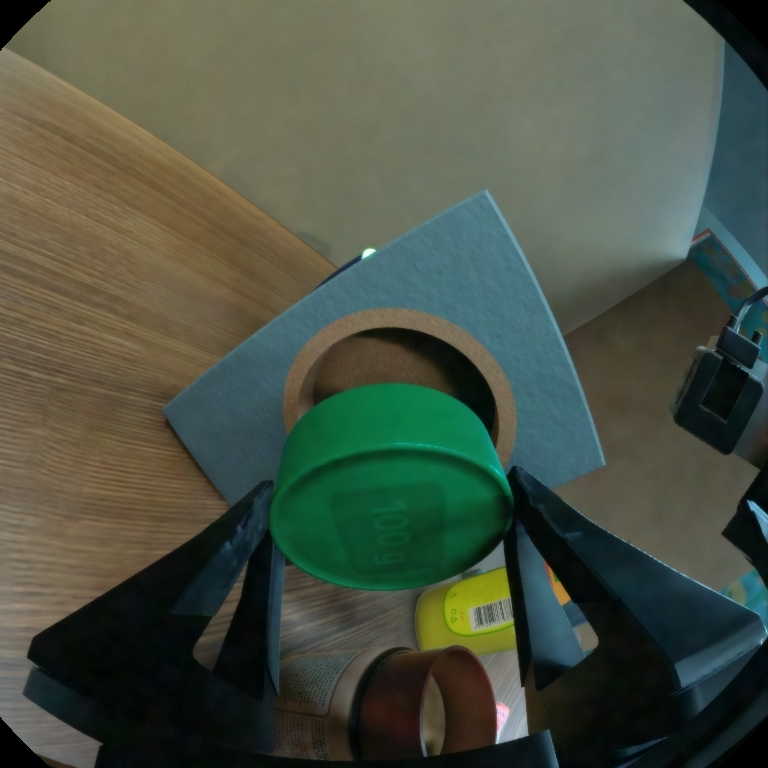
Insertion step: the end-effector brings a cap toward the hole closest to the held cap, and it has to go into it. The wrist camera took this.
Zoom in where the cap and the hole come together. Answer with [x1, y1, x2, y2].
[180, 300, 620, 740]
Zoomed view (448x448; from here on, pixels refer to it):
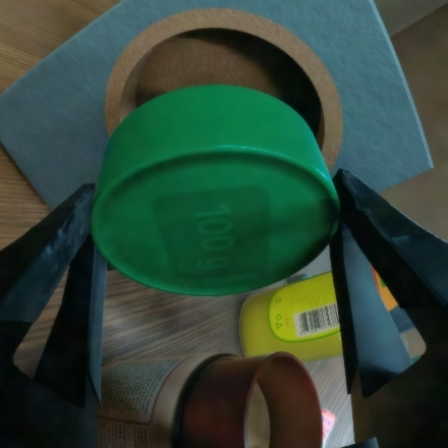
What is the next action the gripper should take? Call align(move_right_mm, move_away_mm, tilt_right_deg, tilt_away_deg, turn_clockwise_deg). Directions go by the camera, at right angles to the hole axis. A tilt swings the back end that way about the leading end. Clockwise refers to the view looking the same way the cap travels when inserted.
align(-3.0, -9.4, -16, -5, 0)
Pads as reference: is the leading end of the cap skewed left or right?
left
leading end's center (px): [211, 178]
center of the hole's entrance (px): [217, 132]
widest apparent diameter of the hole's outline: 208 px
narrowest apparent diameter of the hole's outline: 181 px
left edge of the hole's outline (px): [120, 98]
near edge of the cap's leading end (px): [247, 87]
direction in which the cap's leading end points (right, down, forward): [-0.05, -0.50, 0.86]
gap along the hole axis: 11.8 mm
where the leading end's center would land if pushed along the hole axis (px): [218, 158]
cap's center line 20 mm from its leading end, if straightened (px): [197, 222]
